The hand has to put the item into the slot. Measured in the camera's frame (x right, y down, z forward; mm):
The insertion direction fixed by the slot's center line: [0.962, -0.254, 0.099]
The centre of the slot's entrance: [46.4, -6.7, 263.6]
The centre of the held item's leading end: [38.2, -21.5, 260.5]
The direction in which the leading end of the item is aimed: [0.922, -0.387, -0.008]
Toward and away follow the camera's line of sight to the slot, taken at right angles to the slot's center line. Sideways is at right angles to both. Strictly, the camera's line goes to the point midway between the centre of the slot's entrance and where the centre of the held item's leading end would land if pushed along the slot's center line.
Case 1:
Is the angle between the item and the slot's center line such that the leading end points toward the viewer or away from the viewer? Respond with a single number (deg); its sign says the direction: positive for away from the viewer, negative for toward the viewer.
-6

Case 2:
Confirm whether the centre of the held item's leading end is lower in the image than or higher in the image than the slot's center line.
Higher

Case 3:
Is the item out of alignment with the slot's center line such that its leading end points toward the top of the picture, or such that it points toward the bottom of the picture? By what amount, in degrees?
8° up

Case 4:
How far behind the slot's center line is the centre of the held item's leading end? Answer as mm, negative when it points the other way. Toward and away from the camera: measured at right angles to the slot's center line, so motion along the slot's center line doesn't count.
-2.5
